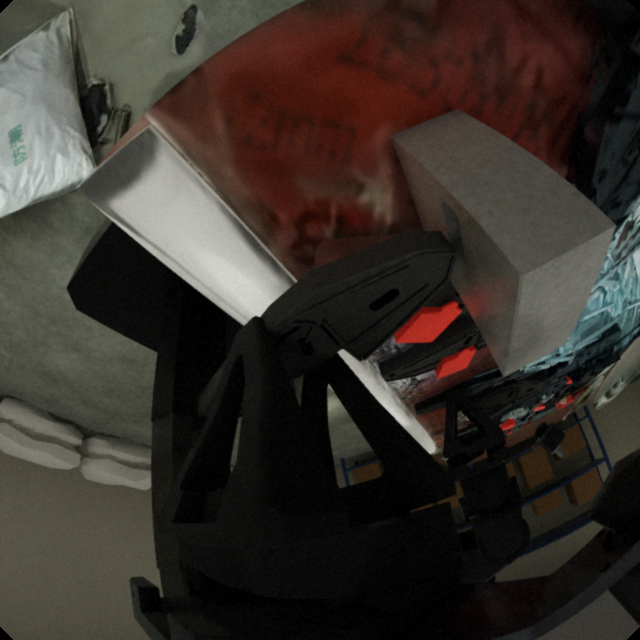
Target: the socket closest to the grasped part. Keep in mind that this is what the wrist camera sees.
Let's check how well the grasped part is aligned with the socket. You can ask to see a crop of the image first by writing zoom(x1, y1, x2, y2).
zoom(170, 90, 520, 440)
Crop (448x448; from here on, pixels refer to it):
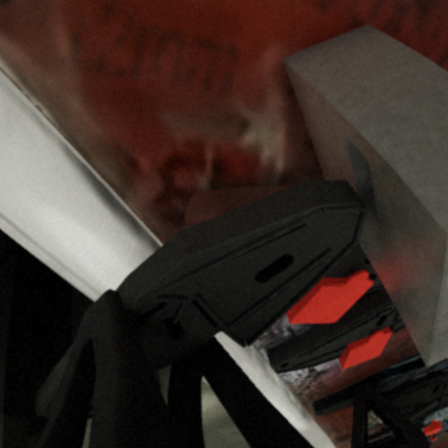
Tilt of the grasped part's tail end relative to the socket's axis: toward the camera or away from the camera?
Away
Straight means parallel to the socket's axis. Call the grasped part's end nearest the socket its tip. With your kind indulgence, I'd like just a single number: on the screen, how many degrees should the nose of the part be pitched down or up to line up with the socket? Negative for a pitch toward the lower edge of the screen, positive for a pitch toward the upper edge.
-11°
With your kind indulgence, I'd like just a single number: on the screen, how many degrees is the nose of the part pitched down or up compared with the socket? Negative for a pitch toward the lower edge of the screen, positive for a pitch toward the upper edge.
+11°
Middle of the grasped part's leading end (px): (357,194)
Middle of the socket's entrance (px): (362,180)
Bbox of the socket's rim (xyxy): [343, 133, 378, 224]
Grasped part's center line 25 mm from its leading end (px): (282,249)
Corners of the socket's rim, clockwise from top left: (343,133), (368,161), (378,224), (357,194)
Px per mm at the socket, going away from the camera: 0.9
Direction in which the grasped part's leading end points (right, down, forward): [0.72, -0.54, -0.44]
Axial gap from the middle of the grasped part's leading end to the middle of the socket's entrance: 2.9 mm
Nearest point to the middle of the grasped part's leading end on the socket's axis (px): (353,184)
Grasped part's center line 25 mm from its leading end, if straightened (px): (271,235)
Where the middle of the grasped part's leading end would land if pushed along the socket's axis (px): (367,189)
